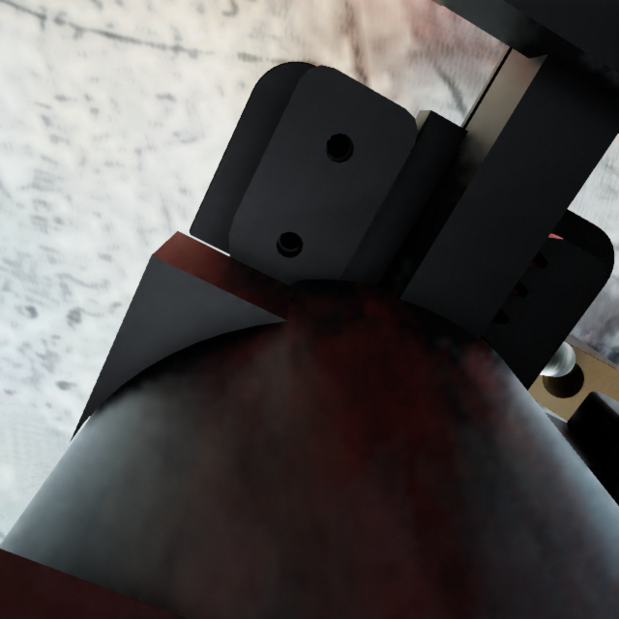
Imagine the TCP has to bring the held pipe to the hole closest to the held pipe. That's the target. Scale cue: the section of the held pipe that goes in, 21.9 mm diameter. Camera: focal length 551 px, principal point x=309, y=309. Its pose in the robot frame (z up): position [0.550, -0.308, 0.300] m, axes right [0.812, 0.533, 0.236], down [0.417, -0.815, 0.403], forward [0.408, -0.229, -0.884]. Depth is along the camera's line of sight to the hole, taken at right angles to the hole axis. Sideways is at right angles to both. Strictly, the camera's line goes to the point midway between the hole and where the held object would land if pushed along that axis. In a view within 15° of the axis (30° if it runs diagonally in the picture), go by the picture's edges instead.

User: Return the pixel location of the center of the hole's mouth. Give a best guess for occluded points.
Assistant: x=562, y=378
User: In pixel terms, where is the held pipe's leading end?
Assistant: x=555, y=358
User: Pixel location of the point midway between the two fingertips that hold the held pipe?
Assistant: x=307, y=280
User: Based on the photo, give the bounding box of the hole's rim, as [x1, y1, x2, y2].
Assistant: [542, 358, 583, 398]
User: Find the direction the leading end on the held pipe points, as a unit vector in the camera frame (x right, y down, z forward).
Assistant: [0.64, 0.14, 0.76]
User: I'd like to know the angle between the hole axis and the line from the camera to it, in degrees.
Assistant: 20 degrees
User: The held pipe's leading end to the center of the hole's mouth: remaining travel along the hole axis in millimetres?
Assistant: 4 mm
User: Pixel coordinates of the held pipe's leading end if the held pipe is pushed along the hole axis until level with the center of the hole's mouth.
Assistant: x=558, y=359
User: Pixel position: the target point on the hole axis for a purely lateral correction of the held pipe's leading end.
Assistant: x=560, y=377
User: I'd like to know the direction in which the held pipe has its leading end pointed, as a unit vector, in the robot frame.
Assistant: [0.89, 0.05, -0.46]
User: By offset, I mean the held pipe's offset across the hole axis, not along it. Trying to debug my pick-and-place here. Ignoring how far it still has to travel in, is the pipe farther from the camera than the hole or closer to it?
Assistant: Farther
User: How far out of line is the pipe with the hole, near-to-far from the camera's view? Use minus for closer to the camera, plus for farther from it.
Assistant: +7 mm
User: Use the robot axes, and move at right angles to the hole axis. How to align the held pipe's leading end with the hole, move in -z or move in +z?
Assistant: +z
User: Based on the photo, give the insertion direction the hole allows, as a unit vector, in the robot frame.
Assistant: [0.93, 0.00, -0.36]
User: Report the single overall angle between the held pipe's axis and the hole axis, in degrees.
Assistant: 7 degrees
